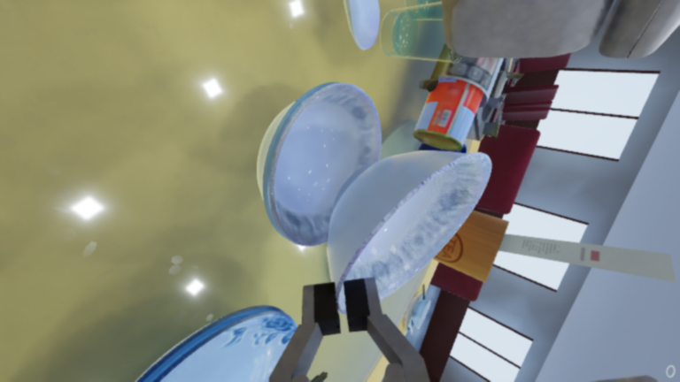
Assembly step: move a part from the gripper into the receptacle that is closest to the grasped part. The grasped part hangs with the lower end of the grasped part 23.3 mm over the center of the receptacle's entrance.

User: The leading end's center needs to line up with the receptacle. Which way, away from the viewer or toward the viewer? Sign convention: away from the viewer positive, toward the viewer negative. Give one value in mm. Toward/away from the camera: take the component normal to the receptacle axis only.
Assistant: -3
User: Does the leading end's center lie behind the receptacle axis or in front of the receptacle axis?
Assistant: Behind
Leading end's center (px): (364, 192)
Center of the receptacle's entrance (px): (338, 170)
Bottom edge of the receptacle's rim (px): (312, 244)
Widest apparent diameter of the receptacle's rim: 162 px
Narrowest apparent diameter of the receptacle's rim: 96 px
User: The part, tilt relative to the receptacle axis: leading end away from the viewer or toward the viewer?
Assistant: Away
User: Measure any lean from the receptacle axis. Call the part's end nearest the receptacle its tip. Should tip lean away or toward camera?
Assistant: toward
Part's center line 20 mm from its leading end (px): (384, 212)
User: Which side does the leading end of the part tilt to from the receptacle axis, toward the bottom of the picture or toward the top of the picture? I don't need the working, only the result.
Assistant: Up
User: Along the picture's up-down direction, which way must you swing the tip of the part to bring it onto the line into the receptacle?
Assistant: Downward
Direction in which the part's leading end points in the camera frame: [-0.58, -0.59, 0.56]
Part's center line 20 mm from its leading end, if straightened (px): (391, 202)
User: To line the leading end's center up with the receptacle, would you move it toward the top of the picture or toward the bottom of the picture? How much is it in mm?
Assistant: Up, 8 mm
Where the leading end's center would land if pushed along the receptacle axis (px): (336, 182)
